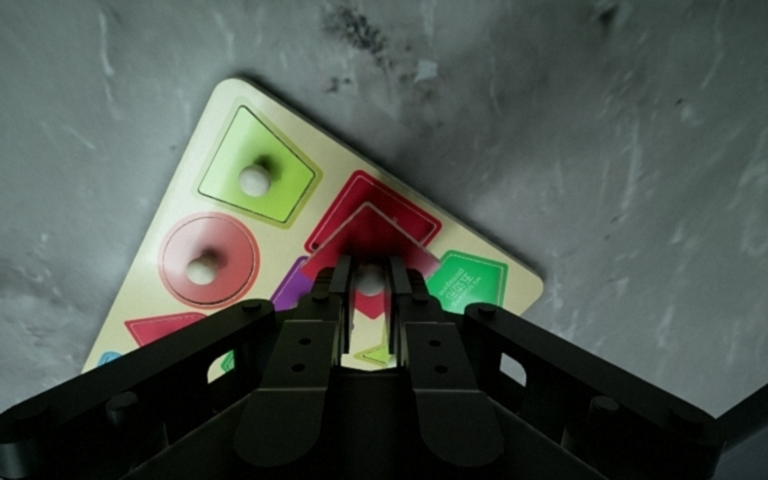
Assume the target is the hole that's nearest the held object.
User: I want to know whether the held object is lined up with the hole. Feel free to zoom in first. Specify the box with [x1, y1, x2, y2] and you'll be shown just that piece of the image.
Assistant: [260, 130, 510, 380]
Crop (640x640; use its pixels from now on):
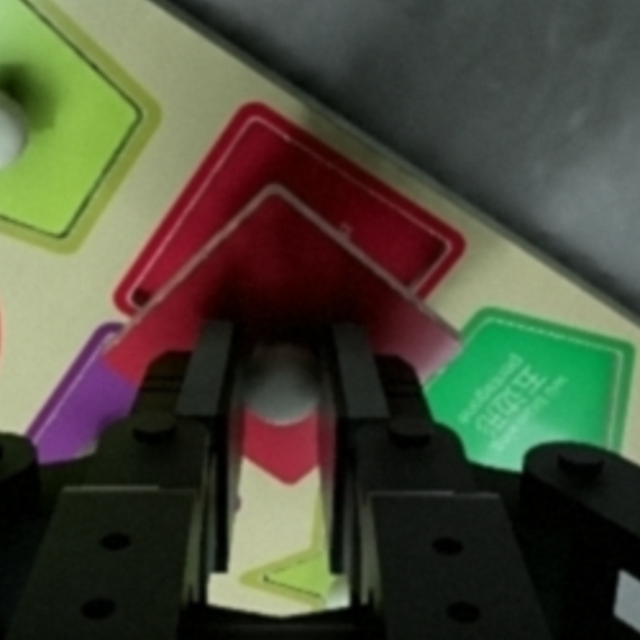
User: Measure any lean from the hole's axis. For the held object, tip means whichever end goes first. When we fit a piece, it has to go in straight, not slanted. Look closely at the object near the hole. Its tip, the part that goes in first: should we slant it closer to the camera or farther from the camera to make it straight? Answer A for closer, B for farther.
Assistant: B
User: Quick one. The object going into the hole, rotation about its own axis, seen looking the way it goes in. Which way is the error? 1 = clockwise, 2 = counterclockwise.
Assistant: 1
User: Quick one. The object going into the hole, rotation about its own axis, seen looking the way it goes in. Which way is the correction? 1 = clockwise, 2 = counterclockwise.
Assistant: 2
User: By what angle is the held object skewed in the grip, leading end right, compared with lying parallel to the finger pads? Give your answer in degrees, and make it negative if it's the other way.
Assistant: 0
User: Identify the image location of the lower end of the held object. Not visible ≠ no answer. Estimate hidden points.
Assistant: (282, 342)
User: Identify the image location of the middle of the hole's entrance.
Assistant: (287, 273)
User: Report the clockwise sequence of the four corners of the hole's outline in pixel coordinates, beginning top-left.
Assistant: (253, 115), (452, 245), (316, 408), (125, 300)
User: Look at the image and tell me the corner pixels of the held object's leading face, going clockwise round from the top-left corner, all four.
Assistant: (100, 348), (273, 178), (465, 336), (290, 475)
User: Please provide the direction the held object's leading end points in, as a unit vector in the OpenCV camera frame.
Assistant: [-0.02, -0.54, 0.84]
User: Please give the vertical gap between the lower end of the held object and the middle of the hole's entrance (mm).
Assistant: 24 mm
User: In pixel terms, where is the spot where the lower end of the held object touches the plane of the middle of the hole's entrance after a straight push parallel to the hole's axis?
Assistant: (284, 274)
